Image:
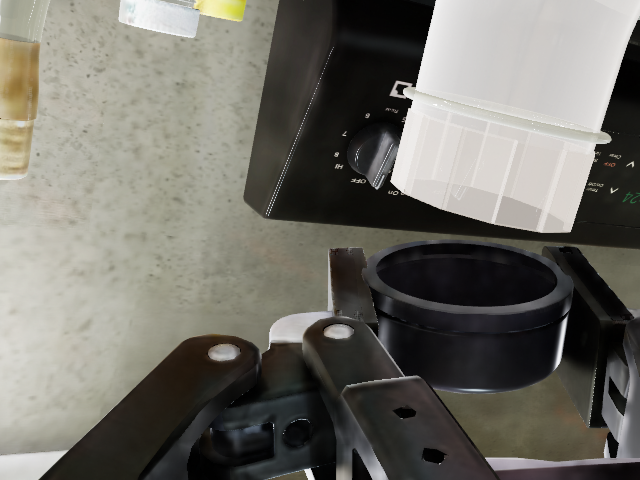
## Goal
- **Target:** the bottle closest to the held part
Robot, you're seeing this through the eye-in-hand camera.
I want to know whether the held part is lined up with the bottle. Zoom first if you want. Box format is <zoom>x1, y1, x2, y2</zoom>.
<zoom>230, 120, 590, 480</zoom>
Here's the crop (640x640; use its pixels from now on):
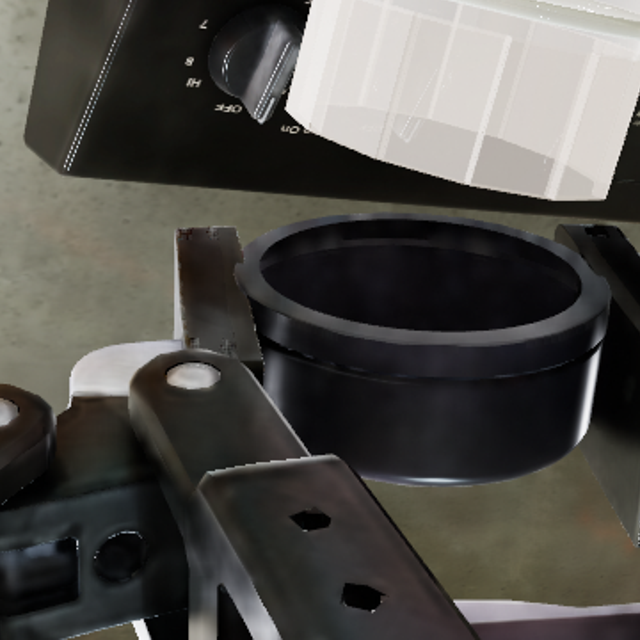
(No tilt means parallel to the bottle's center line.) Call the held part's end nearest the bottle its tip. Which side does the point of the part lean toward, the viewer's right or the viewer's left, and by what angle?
The viewer's left, 11.4°
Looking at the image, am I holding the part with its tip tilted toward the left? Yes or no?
Yes
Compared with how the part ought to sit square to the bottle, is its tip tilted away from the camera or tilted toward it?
Toward it
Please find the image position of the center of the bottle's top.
(445, 147)
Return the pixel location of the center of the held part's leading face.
(418, 268)
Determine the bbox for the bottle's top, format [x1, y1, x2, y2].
[287, 100, 608, 201]
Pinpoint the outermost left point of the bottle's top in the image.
(288, 105)
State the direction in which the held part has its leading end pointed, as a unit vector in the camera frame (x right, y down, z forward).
[0.00, -0.95, -0.32]
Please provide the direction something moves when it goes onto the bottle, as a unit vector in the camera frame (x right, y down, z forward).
[0.21, -0.94, -0.26]
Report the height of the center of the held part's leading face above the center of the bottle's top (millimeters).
14.1
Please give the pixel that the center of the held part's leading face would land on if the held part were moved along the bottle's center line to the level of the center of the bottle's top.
(452, 148)
